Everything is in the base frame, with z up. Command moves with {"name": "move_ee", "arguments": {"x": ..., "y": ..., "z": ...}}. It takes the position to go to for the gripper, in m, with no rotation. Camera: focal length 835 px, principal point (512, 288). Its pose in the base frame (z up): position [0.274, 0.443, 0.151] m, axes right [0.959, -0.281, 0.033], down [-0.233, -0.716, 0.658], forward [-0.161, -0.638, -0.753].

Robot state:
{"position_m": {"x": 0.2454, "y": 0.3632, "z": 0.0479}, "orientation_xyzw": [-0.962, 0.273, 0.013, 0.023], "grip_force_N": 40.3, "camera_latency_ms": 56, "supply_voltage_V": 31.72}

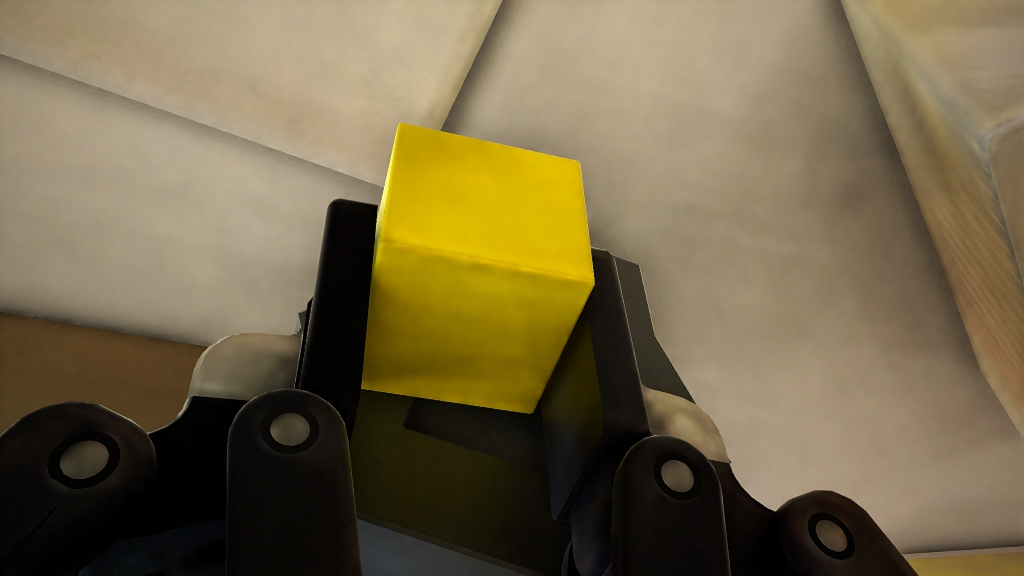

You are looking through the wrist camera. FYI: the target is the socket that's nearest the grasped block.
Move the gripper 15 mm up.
{"name": "move_ee", "arguments": {"x": 0.2454, "y": 0.3632, "z": 0.0629}}
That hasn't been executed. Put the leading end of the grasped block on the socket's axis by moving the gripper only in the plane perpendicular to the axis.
{"name": "move_ee", "arguments": {"x": 0.2579, "y": 0.3551, "z": 0.0493}}
